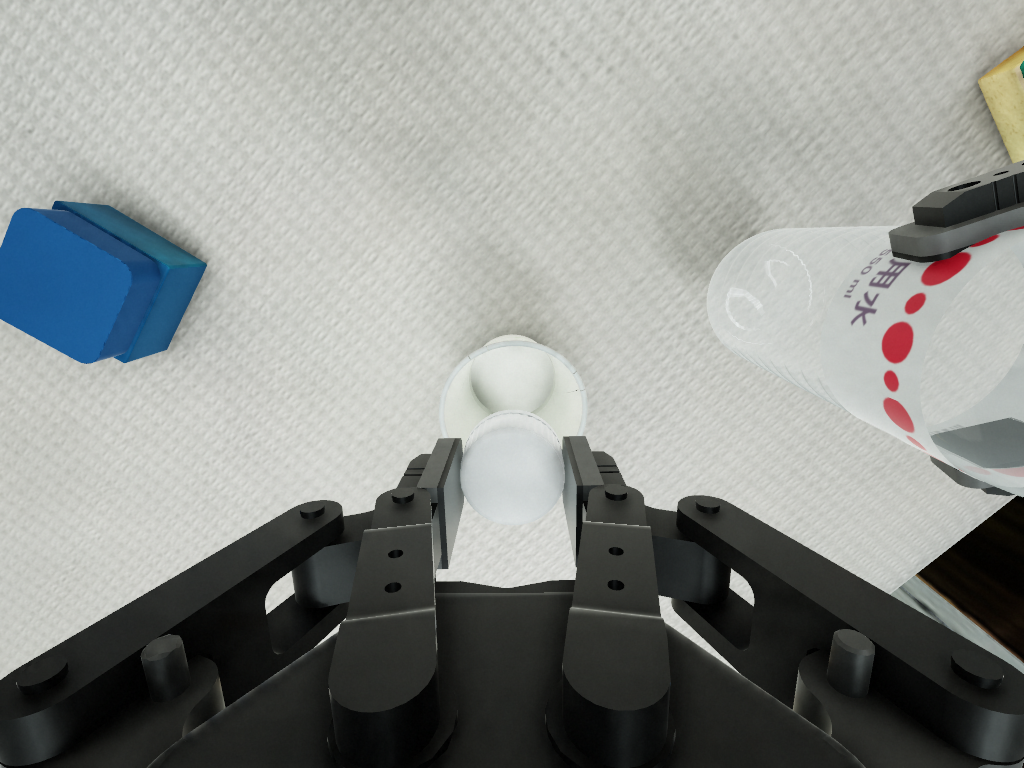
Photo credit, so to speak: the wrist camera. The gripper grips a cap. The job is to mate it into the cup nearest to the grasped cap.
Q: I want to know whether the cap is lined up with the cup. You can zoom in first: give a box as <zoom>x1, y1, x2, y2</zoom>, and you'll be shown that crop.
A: <zoom>300, 190, 620, 510</zoom>
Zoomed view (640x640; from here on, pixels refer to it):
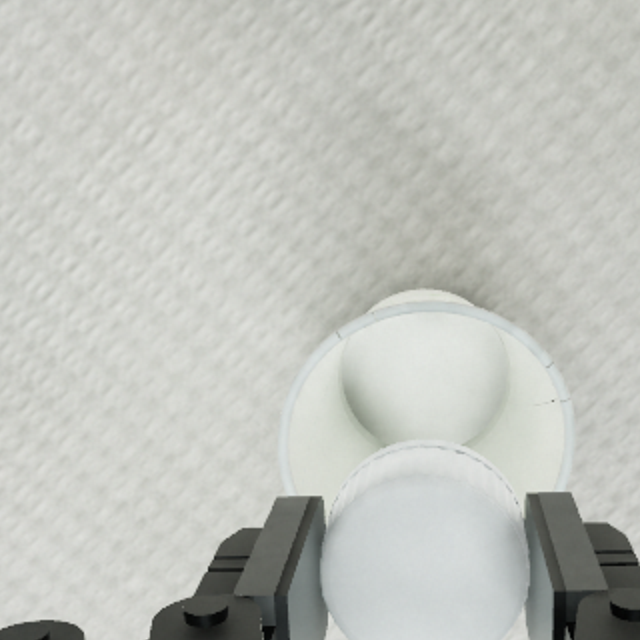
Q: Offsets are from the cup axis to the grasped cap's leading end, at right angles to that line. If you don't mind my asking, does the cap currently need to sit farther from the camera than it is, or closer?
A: farther
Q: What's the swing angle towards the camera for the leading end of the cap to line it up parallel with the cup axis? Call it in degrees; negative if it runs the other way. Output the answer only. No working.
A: +2
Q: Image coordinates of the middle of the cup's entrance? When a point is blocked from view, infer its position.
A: (429, 452)
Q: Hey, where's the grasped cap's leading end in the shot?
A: (426, 533)
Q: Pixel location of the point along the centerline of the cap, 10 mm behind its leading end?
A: (425, 556)
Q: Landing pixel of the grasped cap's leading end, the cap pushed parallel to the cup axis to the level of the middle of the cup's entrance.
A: (423, 398)
